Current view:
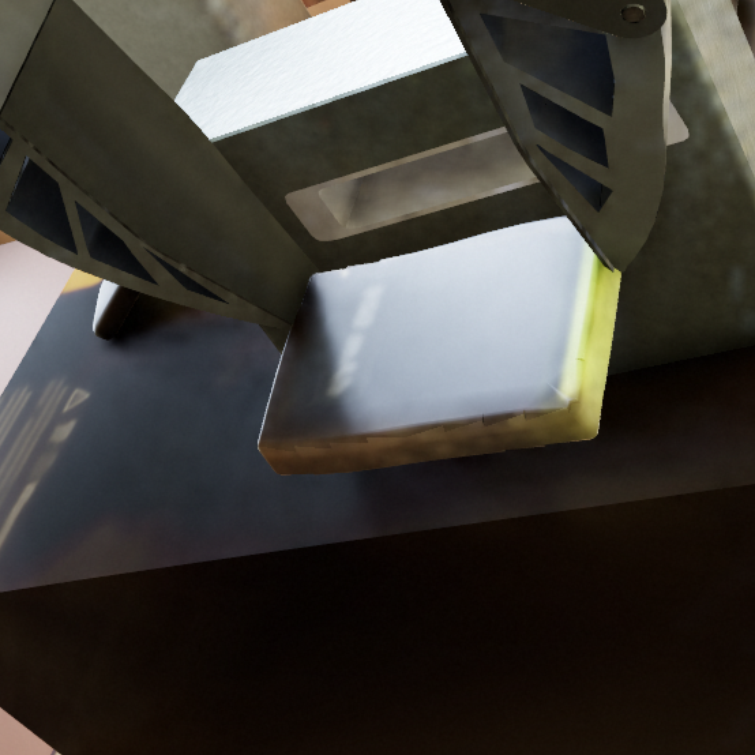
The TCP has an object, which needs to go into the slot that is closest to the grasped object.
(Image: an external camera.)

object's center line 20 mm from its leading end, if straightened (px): (431, 335)
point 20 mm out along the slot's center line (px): (455, 241)
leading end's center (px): (454, 250)
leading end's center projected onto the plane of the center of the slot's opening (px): (475, 169)
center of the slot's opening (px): (474, 168)
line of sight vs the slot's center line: 39 degrees
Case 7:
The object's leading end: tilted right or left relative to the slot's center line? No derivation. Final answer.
left
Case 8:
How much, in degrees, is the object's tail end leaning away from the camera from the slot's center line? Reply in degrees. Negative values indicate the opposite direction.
7
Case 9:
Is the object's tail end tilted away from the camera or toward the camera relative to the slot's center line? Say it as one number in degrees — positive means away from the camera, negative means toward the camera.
7
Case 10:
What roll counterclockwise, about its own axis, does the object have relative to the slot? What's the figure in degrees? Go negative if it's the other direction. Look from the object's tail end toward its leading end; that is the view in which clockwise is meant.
-1
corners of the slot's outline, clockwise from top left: (315, 190), (626, 95), (649, 144), (343, 232)
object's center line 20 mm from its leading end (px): (439, 347)
